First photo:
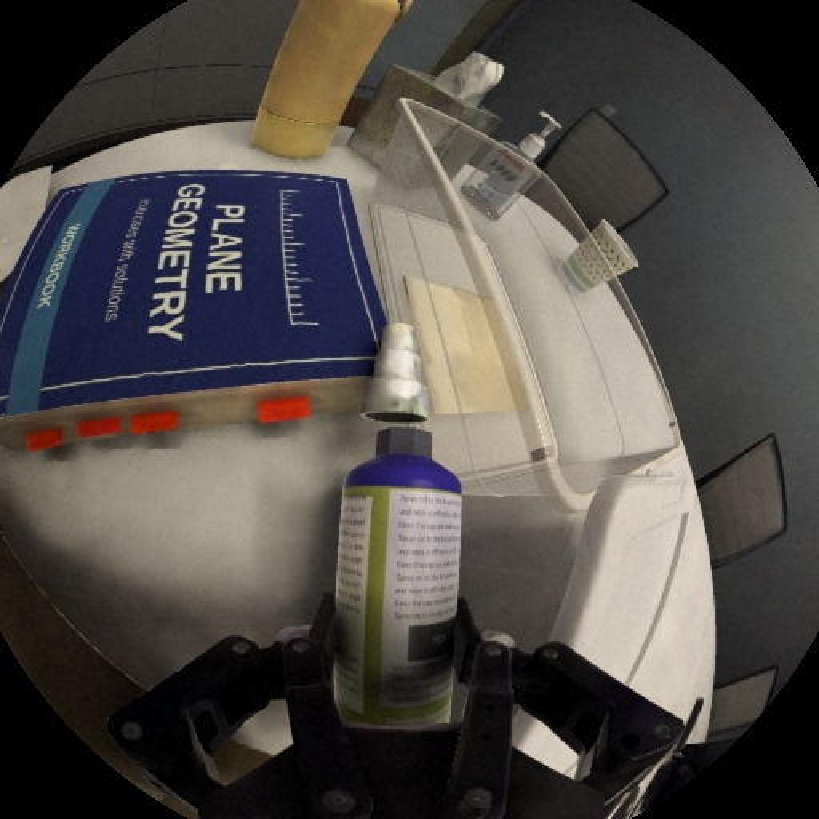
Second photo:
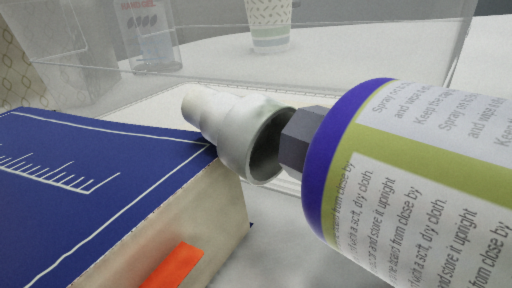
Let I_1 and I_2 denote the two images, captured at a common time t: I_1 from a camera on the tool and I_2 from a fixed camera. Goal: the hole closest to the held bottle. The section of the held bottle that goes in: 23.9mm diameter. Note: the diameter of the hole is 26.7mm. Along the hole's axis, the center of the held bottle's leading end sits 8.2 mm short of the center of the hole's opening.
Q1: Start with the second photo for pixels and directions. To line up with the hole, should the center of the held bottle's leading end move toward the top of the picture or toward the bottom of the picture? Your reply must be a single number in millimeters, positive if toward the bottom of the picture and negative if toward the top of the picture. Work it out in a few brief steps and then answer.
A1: Leading end at (303, 140), hole at (275, 147)
Gap along the axis ≈ 8.2 mm
Pushed straight in, it lands at (284, 131)
Its miss has a component of 18.4 px toward the top of the picture
Scale that way ≈ 2.84 px/mm
Offset = 18.4 / 2.84 = 6.5 mm
Answer: 6.5
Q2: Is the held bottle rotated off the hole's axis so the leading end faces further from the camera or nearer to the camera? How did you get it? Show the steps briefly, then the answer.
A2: If it were straight, the held bottle would be seen about 64° from end-on
It's seen about 56° from end-on
Its tail end leans 64 - 56 = 8° nearer to the camera, so its leading end points further from the camera
Answer: Further
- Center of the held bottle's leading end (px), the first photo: (405, 435)
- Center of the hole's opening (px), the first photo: (393, 417)
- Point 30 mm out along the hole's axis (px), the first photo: (389, 483)
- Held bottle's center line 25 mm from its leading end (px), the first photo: (402, 491)
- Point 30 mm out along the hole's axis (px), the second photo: (351, 189)
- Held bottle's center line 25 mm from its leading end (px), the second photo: (371, 166)
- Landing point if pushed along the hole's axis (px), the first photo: (406, 417)
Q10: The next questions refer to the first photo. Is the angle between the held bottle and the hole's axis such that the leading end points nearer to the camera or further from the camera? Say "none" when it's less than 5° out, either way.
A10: Further
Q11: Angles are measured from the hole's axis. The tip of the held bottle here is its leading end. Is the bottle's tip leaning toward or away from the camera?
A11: It's leaning away from the camera.
